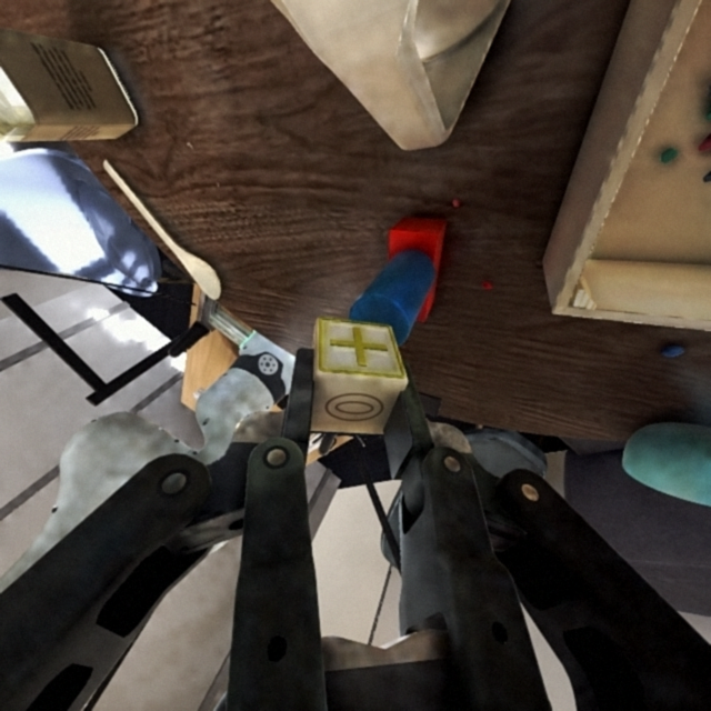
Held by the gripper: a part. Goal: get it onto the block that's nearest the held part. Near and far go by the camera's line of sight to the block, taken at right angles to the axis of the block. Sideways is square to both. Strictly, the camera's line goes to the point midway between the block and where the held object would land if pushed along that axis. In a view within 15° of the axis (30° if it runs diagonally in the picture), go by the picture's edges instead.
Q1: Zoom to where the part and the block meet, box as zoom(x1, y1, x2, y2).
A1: zoom(270, 270, 480, 480)
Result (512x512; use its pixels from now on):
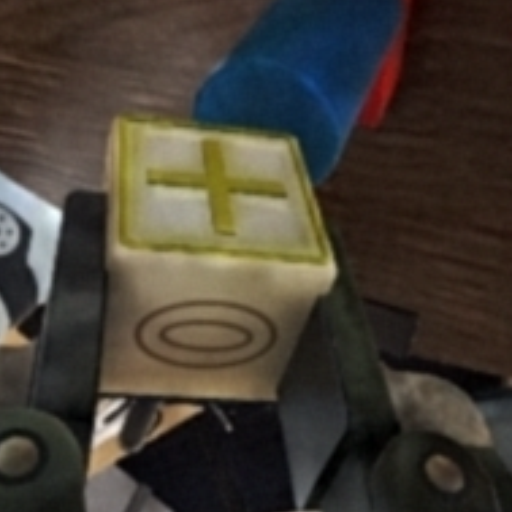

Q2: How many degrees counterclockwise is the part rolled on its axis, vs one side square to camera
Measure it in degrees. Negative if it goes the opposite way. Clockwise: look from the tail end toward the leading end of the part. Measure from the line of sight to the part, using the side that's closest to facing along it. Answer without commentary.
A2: -14
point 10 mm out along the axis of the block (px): (242,164)

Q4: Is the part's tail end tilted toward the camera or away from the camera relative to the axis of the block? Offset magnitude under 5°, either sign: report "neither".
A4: toward

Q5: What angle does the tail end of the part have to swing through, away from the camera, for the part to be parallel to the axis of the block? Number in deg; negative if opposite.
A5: 13
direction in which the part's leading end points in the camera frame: [-0.07, -0.65, 0.76]
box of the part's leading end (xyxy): [93, 105, 298, 267]
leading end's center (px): (190,195)
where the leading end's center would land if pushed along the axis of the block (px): (236,128)
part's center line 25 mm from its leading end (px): (198,306)
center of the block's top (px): (261,134)

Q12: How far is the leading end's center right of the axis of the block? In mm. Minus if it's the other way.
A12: -5

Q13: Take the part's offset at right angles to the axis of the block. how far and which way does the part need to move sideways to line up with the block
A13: 5 mm right

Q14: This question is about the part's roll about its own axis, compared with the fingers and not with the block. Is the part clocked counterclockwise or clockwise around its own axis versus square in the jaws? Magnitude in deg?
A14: 0°
